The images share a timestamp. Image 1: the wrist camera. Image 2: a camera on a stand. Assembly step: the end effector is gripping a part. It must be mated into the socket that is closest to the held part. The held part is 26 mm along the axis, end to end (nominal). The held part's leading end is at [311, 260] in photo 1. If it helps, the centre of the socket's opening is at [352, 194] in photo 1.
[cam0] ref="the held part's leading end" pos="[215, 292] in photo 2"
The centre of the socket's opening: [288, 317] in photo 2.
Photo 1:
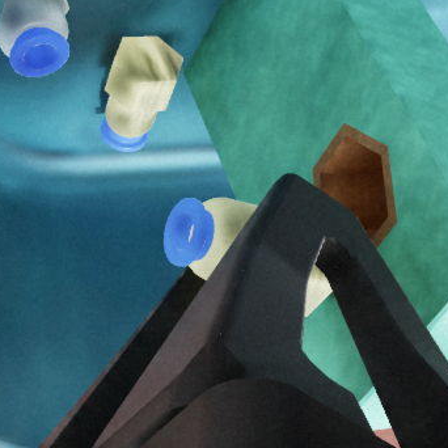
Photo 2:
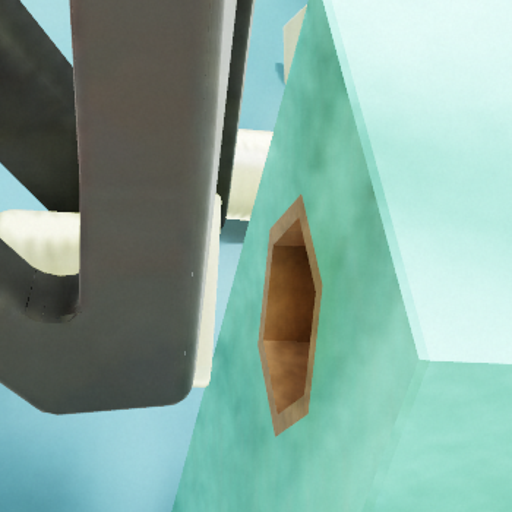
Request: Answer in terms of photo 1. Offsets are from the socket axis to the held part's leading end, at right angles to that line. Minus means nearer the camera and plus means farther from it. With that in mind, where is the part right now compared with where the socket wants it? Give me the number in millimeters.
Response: -1 mm
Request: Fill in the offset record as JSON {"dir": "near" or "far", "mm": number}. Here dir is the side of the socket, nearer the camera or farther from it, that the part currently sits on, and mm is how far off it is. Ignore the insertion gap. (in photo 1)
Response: {"dir": "near", "mm": 1}
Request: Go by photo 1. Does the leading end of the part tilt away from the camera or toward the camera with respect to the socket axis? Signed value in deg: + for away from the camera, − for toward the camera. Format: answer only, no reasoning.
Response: 3
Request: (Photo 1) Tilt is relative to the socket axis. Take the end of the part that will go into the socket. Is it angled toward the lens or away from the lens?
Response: Away from the lens
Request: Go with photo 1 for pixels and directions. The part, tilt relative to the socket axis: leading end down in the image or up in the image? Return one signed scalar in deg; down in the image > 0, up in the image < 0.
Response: 11
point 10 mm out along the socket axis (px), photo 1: [305, 193]
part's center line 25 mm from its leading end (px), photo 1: [185, 231]
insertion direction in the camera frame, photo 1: [0.86, 0.08, 0.51]
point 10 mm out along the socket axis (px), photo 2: [188, 313]
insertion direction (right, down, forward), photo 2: [1.00, 0.04, 0.06]
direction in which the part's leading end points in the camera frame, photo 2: [0.99, 0.06, -0.14]
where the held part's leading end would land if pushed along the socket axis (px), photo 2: [318, 296]
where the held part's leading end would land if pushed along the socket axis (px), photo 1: [357, 258]
